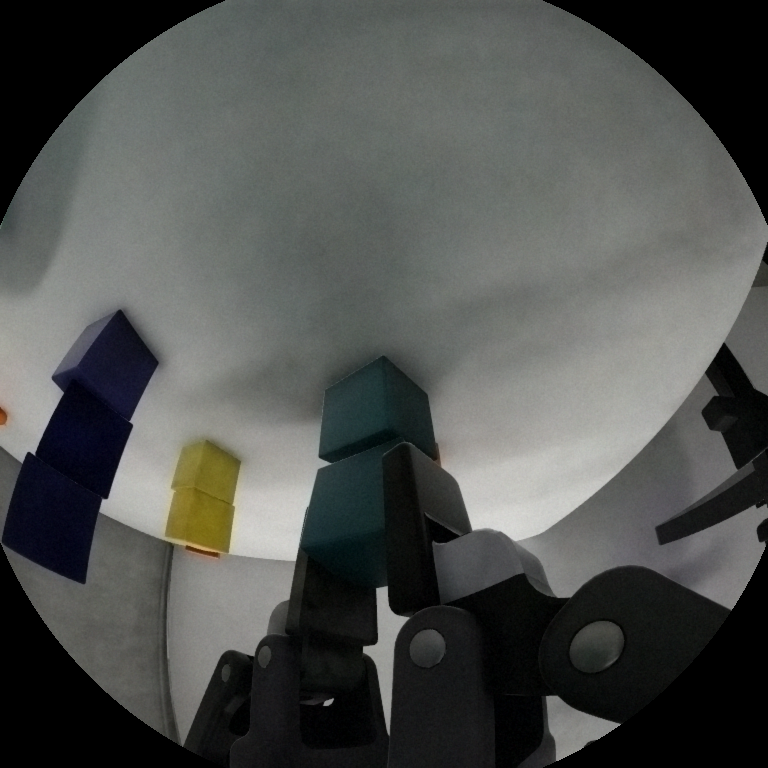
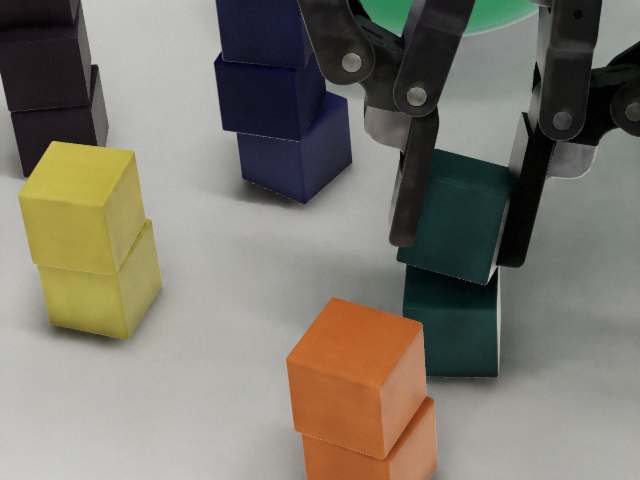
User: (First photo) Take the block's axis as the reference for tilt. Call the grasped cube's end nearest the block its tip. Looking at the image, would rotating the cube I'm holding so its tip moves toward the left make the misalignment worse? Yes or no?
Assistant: No
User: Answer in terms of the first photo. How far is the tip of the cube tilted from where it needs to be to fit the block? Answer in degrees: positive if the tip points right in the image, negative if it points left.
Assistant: +1.8°
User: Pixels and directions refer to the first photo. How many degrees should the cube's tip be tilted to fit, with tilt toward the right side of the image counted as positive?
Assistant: -1.8°
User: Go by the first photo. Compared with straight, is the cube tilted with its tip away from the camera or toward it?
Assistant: It's tilted with its tip away from the camera.
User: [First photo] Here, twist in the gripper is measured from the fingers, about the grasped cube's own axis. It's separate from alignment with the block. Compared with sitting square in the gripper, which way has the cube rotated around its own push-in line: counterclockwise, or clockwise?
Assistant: It has rotated clockwise, by 14.9 degrees.
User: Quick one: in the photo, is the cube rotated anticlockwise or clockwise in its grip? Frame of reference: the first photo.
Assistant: It's rotated clockwise in its grip.
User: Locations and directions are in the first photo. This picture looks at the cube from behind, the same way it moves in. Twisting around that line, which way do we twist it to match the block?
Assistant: Counterclockwise.
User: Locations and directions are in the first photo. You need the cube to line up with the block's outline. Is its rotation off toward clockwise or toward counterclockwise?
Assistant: It's off toward clockwise.
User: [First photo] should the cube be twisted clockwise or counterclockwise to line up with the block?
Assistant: counterclockwise
